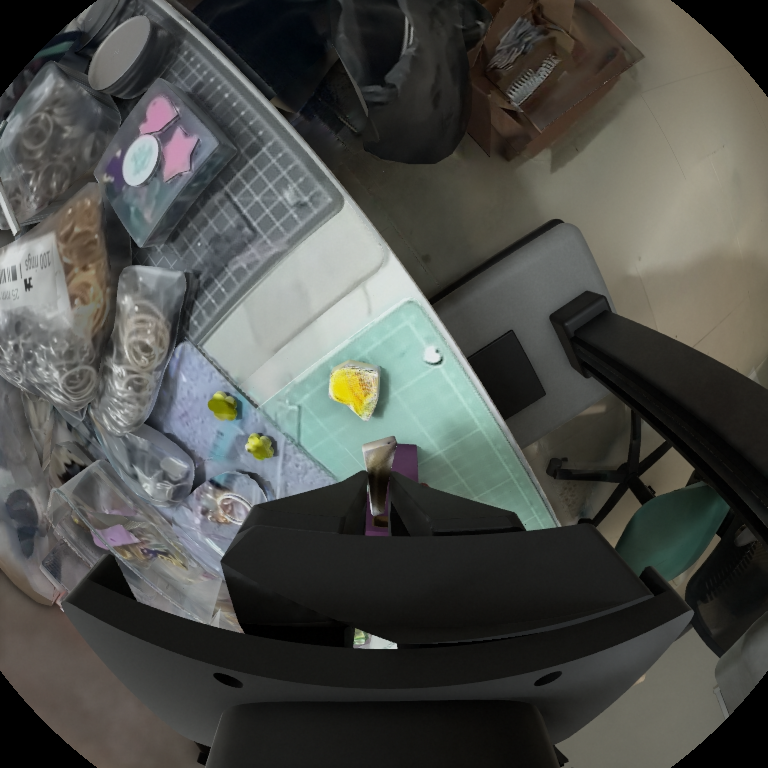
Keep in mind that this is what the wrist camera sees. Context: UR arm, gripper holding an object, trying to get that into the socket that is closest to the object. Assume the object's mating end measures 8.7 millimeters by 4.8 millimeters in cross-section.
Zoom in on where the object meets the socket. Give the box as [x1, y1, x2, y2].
[330, 450, 430, 550]
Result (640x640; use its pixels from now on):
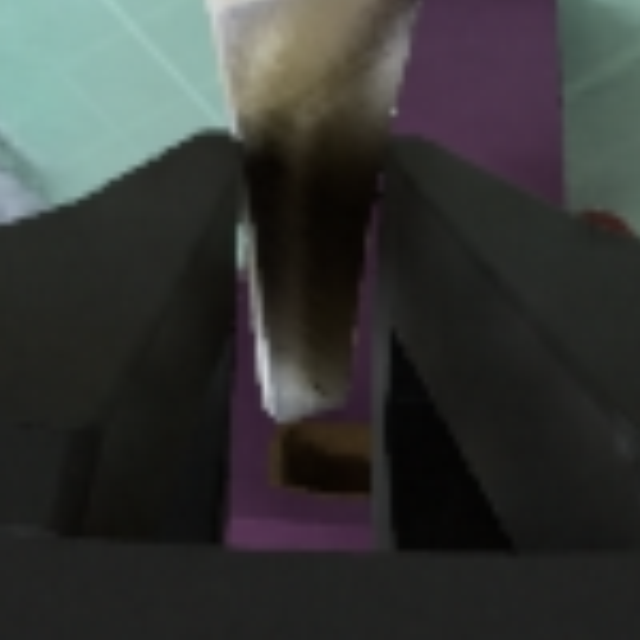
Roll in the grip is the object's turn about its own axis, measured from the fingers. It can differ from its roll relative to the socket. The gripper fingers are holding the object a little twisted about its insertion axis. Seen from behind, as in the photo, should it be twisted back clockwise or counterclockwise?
Clockwise
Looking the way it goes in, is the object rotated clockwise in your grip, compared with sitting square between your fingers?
No
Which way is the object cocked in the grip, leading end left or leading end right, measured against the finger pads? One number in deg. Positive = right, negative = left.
1
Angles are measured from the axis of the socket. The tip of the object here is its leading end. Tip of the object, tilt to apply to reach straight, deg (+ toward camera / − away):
7°
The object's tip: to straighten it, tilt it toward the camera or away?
Toward, by 7°.
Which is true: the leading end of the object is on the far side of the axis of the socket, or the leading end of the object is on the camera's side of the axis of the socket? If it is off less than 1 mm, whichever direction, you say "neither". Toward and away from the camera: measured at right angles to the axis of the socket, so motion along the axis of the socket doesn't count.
Far side
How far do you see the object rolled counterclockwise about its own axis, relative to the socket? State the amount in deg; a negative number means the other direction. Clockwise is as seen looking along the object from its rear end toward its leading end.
18
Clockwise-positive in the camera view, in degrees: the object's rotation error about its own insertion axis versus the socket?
-18°
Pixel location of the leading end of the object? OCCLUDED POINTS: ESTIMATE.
(303, 395)
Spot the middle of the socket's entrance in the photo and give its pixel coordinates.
(352, 460)
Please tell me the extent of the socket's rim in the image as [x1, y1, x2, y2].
[276, 424, 427, 496]
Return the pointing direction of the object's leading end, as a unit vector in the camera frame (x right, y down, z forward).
[-0.04, 0.86, 0.50]
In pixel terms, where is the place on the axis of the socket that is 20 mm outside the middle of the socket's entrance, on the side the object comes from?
(366, 257)
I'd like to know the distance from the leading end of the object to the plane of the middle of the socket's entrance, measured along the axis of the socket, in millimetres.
4.7 mm
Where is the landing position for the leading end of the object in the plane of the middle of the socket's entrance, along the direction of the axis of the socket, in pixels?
(301, 440)
